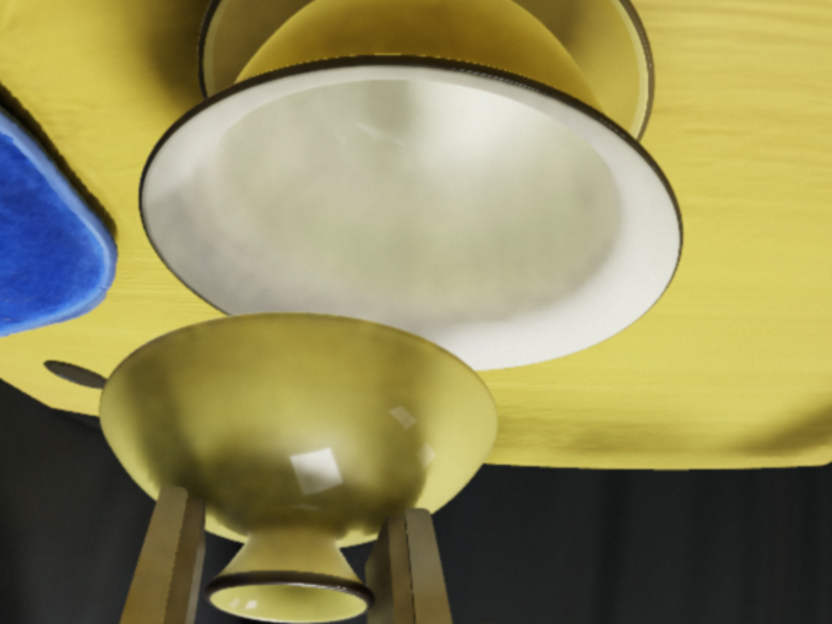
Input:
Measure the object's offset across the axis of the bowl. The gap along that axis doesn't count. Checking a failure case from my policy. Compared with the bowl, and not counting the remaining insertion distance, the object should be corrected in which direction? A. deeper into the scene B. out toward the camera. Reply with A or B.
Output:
B
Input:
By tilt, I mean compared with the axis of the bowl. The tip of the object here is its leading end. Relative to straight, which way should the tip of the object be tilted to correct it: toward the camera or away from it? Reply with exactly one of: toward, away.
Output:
toward
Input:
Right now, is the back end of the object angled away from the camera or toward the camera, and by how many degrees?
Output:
Toward the camera, 18 degrees
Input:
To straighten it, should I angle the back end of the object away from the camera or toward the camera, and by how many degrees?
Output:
Away from the camera, 18 degrees
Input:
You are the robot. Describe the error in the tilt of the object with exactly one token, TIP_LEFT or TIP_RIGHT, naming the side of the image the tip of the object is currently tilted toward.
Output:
TIP_LEFT
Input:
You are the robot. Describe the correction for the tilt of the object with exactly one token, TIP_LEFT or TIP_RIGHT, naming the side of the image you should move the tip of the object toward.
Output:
TIP_RIGHT
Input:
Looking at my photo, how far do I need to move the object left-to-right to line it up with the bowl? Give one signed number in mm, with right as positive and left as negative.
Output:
+14 mm
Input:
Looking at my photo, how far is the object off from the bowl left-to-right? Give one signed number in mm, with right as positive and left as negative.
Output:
-14 mm
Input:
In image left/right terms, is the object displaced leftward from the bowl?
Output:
Yes
